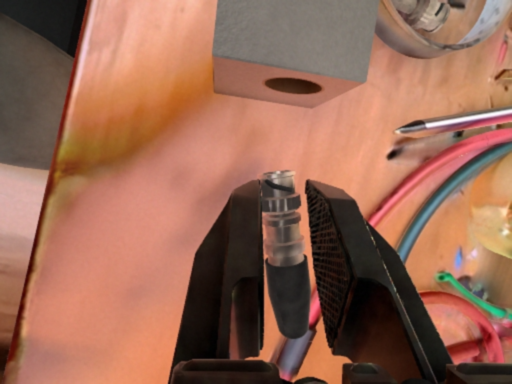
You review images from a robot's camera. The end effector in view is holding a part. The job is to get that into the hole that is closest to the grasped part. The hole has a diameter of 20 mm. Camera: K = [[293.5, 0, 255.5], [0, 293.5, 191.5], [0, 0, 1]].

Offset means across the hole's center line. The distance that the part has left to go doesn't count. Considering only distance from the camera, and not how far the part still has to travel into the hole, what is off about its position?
It is too close to the camera
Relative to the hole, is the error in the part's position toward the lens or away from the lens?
Toward the lens
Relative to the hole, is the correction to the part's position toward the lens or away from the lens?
Away from the lens
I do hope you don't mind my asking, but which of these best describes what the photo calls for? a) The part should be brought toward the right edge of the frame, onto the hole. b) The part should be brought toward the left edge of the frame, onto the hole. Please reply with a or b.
a
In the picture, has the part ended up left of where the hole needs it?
Yes
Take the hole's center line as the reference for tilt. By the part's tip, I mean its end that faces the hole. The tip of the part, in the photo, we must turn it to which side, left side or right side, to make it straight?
right
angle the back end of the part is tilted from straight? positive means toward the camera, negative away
-3.2°
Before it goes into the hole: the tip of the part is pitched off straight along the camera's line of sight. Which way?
Toward the lens
